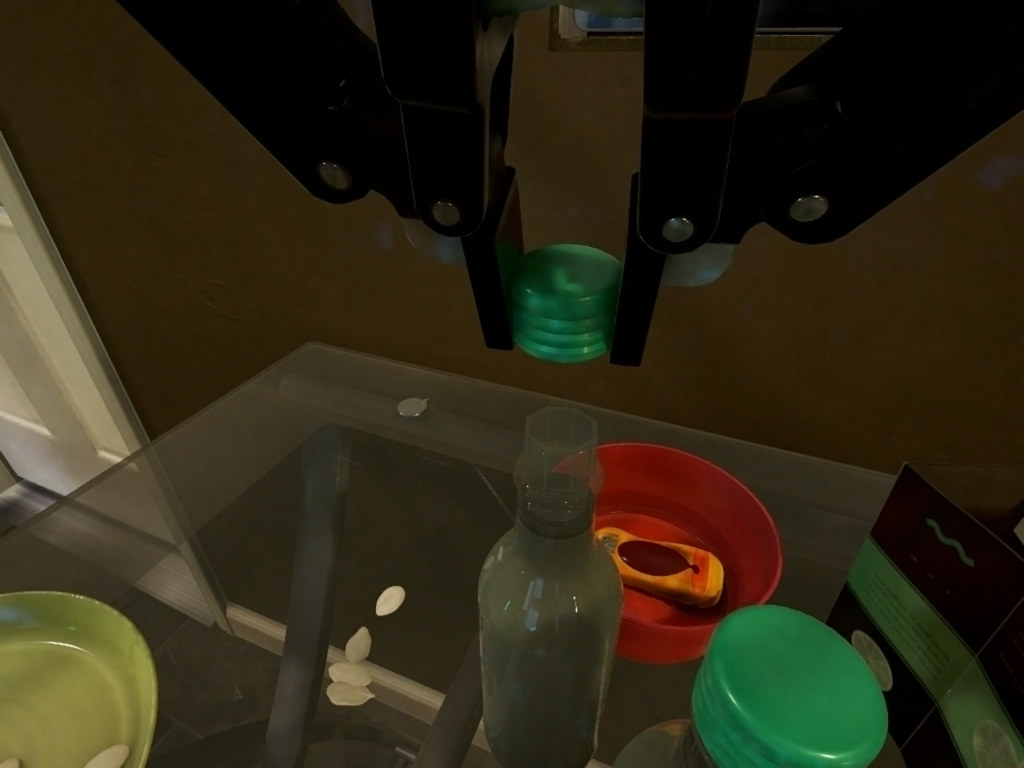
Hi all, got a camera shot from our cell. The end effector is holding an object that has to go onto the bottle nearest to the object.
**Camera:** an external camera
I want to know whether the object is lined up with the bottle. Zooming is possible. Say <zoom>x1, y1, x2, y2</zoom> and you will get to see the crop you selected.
<zoom>340, 190, 690, 540</zoom>
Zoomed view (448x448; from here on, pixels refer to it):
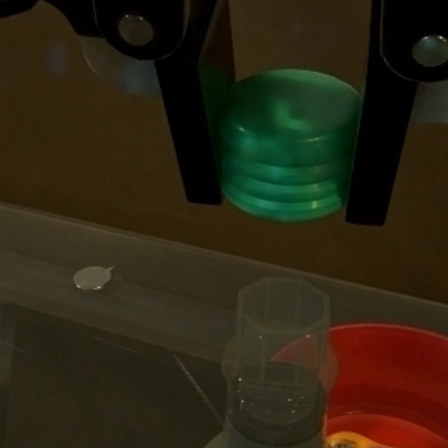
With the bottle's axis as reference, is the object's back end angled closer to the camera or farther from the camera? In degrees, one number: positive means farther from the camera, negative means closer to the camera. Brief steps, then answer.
Bottom at (287,180)
10 mm back along its center line: (289,134)
If it were straight, that would be at (290,130)
The difference has a component of 3.2 px closer to the camera
At about 2.21 px/mm, that's 3.2 / 2.21 = 1.4 mm
Its back end leans asin(1.4 / 10) = 8° that way, so its bottom points farther from the camera
Answer: -8
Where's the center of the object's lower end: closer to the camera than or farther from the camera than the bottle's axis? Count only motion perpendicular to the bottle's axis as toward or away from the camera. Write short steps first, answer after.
Bottom at (287,180), bottle at (283,304)
Gap along the axis ≈ 27.4 mm
Pushed straight on, it lands at (279,297)
Its miss has a component of 6.3 px farther from the camera
Scale that way ≈ 2.9 px/mm
Offset = 6.3 / 2.9 = 2.2 mm
Answer: Farther
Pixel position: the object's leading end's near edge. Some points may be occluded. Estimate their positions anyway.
(284,224)
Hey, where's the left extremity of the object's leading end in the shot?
(218,177)
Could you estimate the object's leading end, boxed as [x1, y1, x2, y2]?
[218, 143, 357, 224]
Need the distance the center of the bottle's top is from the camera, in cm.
14.1 cm
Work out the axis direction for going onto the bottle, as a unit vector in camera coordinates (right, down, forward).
[0.00, 0.84, 0.54]
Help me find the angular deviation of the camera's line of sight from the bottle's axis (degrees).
53
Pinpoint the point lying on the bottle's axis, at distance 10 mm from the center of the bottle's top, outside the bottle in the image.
(286,264)
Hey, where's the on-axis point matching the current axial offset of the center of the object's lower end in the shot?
(291,186)
